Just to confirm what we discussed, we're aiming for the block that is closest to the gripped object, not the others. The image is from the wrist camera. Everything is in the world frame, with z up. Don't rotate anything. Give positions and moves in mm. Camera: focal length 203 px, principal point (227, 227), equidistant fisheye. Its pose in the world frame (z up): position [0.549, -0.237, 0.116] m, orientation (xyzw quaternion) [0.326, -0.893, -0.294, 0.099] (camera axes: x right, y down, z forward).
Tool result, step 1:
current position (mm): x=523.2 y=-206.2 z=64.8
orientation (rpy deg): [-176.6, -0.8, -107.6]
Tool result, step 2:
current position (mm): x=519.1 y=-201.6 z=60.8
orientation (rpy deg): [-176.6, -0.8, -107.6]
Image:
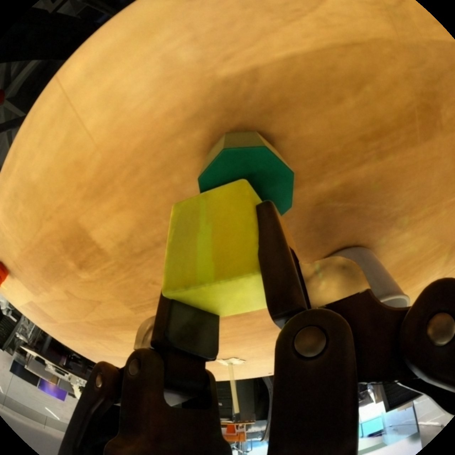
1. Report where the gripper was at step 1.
x=523.2 y=-206.2 z=64.8
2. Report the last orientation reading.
[-176.6, -0.8, -107.6]
